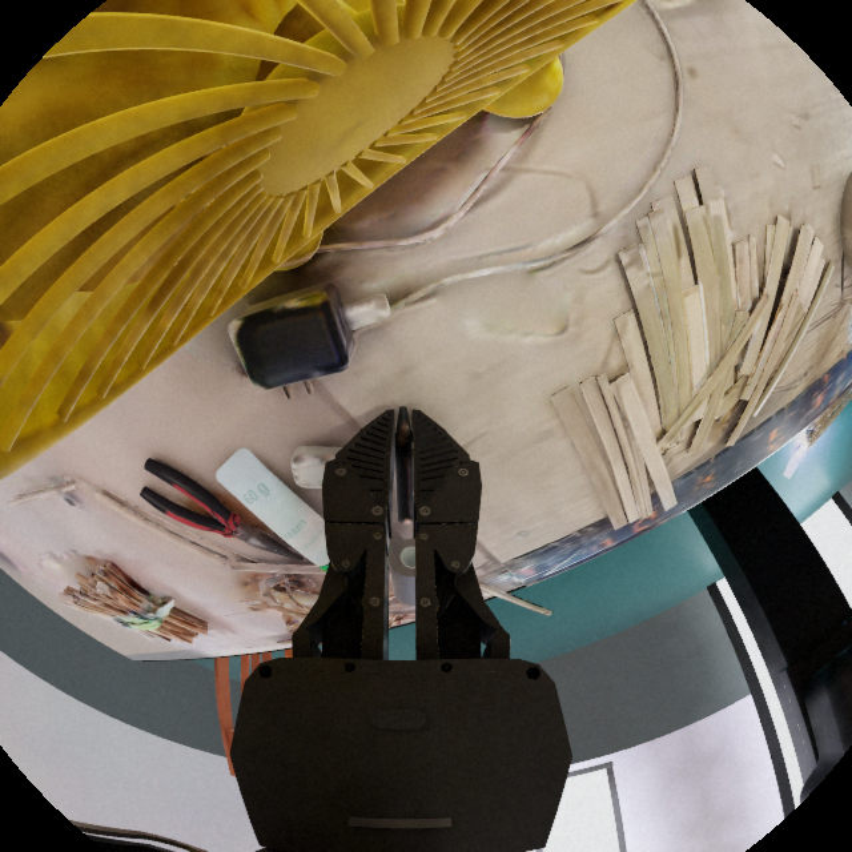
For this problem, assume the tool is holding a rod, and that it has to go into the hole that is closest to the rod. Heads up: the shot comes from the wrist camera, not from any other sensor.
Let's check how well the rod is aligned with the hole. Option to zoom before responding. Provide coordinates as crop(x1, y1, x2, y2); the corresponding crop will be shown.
crop(320, 450, 460, 590)
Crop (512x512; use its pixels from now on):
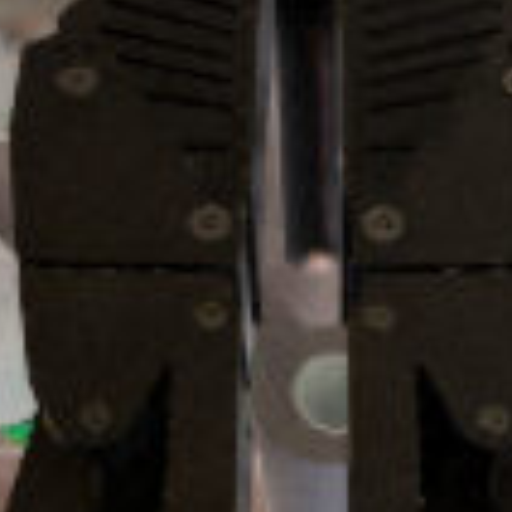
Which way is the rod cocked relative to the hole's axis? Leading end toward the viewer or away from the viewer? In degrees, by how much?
Toward, 11.0 degrees
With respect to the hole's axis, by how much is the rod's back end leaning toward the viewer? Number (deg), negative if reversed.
-11.0
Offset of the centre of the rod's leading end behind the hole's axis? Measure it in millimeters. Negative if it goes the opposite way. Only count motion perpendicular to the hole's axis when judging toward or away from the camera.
+9
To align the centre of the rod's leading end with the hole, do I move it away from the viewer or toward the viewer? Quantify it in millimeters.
Toward, 9 mm
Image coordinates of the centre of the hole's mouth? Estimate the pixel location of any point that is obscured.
x=336, y=392
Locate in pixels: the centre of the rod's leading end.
x=311, y=256
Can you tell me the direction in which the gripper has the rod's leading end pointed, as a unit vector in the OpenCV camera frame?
[-0.01, 0.91, 0.42]
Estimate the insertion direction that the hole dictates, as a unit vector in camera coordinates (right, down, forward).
[0.00, 0.81, 0.59]
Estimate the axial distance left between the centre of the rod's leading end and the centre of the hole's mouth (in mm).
30 mm
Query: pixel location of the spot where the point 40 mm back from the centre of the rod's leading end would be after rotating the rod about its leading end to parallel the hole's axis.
x=300, y=90
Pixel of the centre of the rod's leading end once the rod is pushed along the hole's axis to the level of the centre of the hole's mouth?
x=317, y=356
